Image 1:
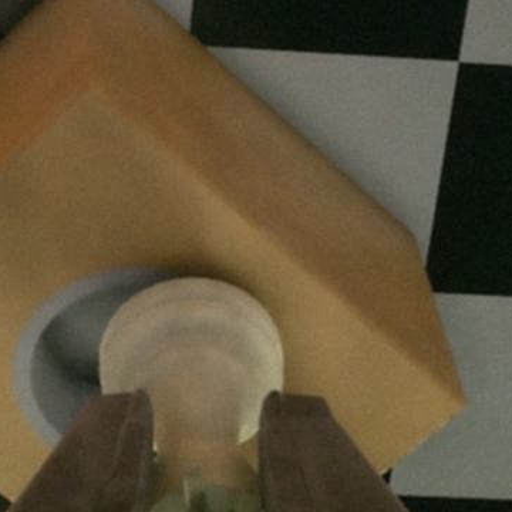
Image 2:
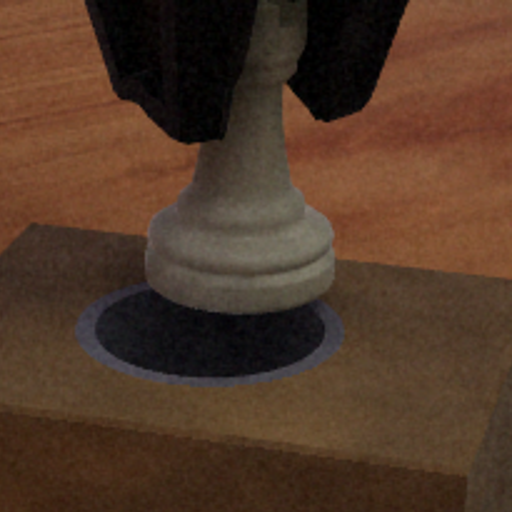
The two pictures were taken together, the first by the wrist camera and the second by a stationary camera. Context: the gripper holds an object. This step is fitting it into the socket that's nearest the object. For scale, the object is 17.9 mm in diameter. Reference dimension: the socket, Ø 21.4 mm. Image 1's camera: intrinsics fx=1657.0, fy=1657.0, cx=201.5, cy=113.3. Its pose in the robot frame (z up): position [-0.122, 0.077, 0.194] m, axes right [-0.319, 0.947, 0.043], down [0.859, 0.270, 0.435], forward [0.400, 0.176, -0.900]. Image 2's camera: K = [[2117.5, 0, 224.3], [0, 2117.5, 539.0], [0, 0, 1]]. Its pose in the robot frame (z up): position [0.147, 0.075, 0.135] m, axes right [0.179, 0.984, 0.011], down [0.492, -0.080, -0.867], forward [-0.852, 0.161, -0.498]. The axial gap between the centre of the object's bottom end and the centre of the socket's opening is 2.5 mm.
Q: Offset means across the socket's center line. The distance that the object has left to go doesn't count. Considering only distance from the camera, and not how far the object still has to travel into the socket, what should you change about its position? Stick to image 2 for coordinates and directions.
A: Move it closer to the camera
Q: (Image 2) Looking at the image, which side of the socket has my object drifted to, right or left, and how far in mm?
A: Right, 2.7 mm
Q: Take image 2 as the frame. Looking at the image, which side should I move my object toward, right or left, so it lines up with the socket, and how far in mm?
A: Left, 2.7 mm
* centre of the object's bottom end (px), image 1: (190, 353)
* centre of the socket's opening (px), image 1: (136, 374)
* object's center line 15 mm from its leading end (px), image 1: (198, 447)
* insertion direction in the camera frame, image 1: [-0.04, -0.43, 0.90]
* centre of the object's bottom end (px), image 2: (239, 277)
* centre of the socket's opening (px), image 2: (209, 328)
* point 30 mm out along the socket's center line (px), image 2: (212, 7)
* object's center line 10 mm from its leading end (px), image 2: (241, 177)
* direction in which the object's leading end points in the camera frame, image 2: [-0.02, 0.87, 0.49]
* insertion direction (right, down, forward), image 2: [-0.01, 0.87, 0.50]
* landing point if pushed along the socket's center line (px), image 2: (239, 302)
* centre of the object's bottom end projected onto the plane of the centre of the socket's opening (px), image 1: (189, 339)
